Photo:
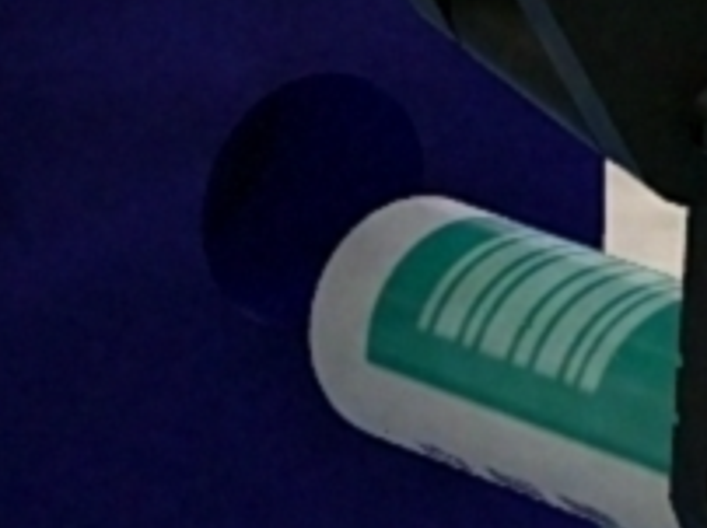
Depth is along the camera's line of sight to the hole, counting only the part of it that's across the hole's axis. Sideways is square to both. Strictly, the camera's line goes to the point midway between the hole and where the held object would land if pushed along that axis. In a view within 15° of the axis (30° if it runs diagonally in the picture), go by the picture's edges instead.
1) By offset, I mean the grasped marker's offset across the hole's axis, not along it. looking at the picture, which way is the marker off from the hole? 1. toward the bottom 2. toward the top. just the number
1
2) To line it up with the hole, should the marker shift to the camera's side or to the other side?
the camera's side
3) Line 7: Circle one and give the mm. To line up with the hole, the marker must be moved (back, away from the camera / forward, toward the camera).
Forward, toward the camera, 2.7 mm
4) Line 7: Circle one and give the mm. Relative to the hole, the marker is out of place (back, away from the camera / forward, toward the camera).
Back, away from the camera, 2.7 mm
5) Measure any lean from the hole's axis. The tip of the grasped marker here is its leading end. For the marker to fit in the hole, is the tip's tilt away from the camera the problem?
Yes
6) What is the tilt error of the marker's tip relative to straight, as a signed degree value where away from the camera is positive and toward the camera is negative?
+3°
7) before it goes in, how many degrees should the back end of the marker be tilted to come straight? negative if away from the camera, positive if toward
-3°
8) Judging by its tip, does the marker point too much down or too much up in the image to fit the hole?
down
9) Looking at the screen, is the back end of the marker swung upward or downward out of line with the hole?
upward
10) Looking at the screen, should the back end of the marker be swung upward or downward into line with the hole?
downward
